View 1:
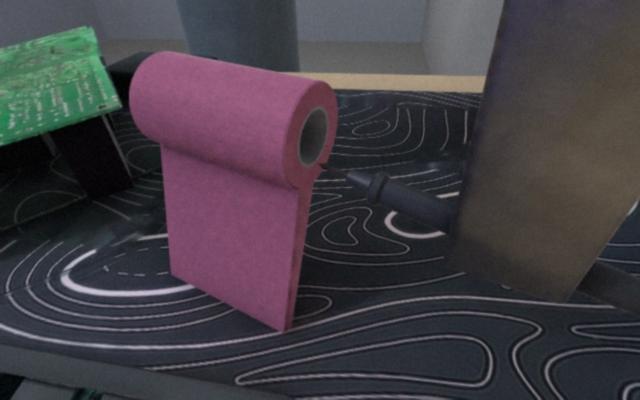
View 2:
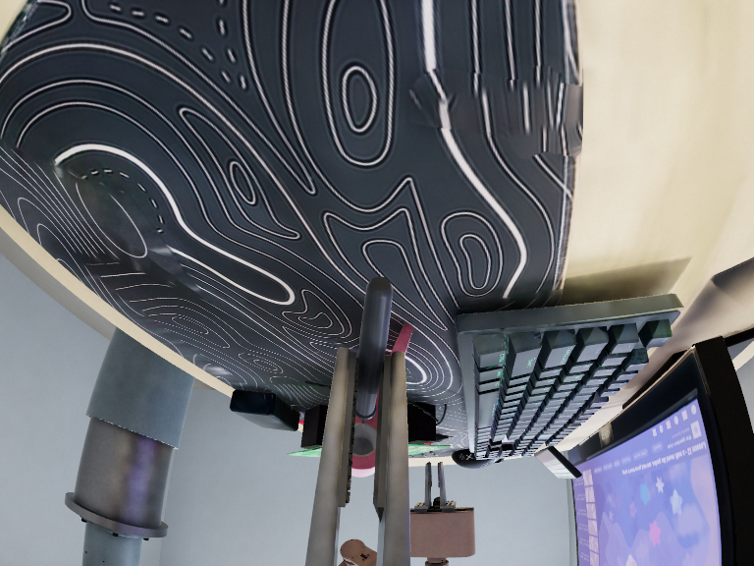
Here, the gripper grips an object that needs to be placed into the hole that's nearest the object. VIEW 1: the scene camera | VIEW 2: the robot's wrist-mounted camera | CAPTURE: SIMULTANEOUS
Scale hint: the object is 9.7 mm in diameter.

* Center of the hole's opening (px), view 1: (314, 137)
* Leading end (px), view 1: (318, 163)
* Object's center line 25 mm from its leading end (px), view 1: (398, 197)
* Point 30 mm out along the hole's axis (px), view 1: (420, 165)
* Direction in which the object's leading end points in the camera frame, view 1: [-0.87, -0.39, 0.30]
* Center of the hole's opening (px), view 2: (361, 439)
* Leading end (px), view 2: (363, 423)
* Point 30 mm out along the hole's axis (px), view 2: (362, 427)
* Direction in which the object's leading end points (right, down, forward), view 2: [-0.07, 0.68, 0.73]
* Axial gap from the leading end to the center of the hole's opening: 1 mm
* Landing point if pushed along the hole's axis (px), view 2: (363, 423)
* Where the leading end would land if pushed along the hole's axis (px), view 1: (314, 162)
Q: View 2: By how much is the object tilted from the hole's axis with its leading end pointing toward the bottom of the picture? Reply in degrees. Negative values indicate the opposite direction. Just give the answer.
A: 7
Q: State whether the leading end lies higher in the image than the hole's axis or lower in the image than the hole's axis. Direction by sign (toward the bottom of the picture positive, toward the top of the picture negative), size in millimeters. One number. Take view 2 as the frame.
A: -8
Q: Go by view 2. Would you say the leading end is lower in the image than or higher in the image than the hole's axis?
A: Higher
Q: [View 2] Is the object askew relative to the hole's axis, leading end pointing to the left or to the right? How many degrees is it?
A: 1 degree left
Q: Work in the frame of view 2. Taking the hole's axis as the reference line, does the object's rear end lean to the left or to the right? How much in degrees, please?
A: 1 degree right
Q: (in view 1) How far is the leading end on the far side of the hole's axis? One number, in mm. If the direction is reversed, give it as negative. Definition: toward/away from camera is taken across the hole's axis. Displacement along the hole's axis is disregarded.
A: 5
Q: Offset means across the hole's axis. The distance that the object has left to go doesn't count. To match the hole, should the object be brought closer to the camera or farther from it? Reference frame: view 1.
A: Closer
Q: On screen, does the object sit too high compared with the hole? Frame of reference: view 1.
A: No
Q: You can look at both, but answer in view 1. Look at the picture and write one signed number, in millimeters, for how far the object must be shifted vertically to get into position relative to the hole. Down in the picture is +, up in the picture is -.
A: -7 mm
